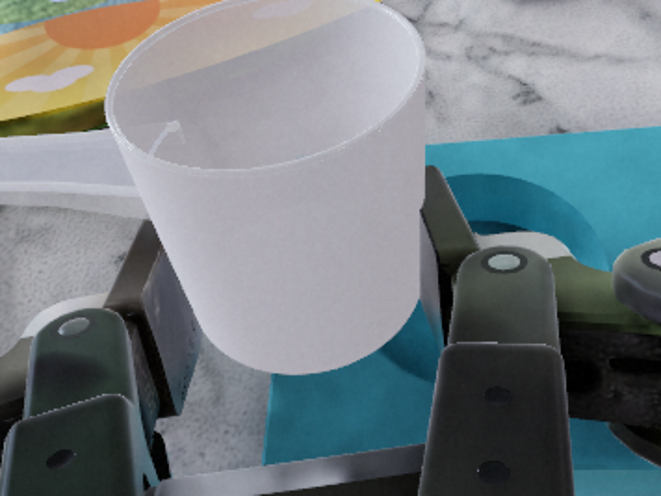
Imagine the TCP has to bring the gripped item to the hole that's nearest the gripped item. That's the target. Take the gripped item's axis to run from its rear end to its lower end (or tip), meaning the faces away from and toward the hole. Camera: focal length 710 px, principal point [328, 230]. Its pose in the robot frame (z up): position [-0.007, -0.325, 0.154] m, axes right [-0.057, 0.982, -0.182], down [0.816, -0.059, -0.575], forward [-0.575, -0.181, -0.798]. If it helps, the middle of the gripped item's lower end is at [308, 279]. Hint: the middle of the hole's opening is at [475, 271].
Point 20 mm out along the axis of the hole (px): [473, 210]
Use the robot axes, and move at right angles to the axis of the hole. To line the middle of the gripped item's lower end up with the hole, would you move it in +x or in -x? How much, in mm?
4 mm -x
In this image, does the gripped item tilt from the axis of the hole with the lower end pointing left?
Yes
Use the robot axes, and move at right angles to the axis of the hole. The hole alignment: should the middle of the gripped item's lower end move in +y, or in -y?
+y
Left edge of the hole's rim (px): [351, 296]
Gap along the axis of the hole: 6 mm
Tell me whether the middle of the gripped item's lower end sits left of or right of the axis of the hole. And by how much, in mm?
32 mm left
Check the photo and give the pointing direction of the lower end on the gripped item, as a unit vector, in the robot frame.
[0.15, -0.06, -0.99]
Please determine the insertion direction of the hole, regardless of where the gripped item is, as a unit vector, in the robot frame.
[0.00, 0.00, -1.00]
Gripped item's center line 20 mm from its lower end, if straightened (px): [284, 218]
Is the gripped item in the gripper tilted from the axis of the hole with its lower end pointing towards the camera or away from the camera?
Towards
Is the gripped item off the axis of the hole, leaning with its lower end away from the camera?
No
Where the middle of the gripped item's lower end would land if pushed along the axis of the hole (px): [314, 296]
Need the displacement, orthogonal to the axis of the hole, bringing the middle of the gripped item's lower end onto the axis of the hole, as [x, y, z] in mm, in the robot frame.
[-4.0, 31.7, 0.0]
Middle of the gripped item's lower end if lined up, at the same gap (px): [474, 253]
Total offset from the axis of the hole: 32 mm
